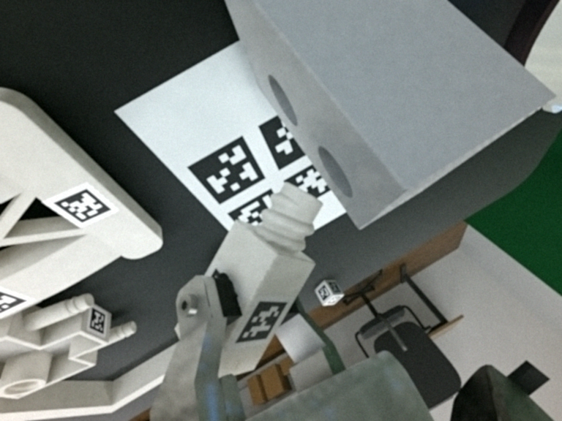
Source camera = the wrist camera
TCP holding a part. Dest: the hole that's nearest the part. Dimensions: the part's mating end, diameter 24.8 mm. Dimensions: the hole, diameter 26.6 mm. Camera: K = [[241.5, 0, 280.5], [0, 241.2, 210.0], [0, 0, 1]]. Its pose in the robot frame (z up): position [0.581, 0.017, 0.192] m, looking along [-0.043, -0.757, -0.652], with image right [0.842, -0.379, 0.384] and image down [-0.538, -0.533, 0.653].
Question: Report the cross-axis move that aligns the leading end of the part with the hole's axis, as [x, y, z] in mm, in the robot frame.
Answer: [0.0, 1.5, 0.9]
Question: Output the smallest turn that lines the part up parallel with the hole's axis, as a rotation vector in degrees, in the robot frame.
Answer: [0, -21, -19]
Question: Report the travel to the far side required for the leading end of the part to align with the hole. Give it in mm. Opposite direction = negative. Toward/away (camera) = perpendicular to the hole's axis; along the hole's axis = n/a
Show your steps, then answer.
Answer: Leading end at [304, 192], hole at [334, 172]
Gap along the axis ≈ 15.8 mm
Pushed straight in, it lands at [334, 173]
Its miss has a component of 0.9 px to the far side
Scale that way ≈ 0.51 px/mm
Offset = 0.9 / 0.51 = 1.8 mm
Answer: -1.8
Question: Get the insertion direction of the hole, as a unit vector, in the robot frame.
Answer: [1.00, 0.00, 0.00]
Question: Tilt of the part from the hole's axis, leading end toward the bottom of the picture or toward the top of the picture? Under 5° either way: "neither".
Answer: up
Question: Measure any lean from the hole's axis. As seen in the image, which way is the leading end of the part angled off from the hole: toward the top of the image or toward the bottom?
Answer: top
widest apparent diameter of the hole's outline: 61 px
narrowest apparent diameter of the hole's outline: 14 px
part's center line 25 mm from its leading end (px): [277, 240]
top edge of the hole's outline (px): [318, 146]
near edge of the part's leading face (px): [305, 191]
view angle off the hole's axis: 77°
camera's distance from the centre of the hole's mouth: 11.0 cm
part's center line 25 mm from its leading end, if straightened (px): [257, 222]
